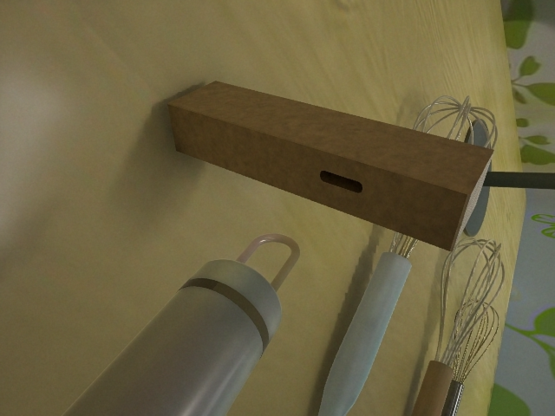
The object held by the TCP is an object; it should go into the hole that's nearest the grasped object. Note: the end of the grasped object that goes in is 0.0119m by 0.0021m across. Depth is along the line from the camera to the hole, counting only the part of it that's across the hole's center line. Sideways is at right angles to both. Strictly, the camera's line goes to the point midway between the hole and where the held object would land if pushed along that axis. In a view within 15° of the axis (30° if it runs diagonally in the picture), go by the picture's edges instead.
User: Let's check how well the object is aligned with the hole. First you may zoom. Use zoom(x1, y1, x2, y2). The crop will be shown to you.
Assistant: zoom(90, 100, 380, 390)
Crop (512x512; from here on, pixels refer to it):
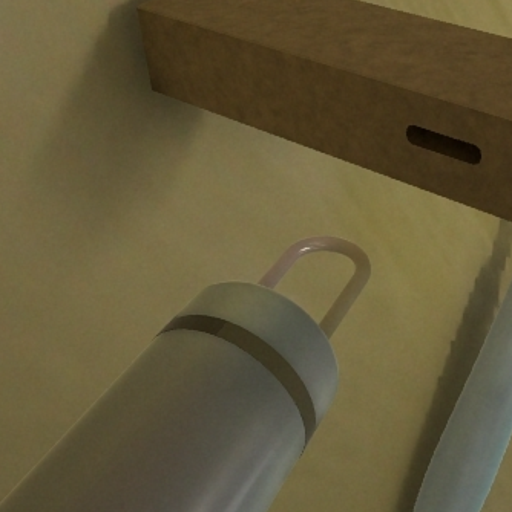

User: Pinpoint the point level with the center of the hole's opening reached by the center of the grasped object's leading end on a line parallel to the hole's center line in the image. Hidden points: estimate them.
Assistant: (447, 137)

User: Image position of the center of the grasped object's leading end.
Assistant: (344, 241)

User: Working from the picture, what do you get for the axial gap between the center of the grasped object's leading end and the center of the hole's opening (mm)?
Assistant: 29.9 mm

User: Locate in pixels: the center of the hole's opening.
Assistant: (442, 144)

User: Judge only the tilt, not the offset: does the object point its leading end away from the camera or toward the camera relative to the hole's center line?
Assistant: away

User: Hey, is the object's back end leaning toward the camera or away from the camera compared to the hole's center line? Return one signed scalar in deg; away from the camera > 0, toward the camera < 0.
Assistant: -7

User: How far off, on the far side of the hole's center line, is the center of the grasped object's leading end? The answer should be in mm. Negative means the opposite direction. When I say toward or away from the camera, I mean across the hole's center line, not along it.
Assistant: -1.7

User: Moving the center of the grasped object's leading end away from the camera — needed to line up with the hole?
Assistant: yes

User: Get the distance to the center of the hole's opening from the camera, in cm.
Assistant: 12.0 cm

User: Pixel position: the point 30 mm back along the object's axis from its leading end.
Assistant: (220, 404)

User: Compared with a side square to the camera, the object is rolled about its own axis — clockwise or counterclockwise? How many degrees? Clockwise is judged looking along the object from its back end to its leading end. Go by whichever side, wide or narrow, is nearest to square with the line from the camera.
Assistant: counterclockwise, 27°

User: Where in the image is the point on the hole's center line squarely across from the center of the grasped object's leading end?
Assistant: (339, 248)
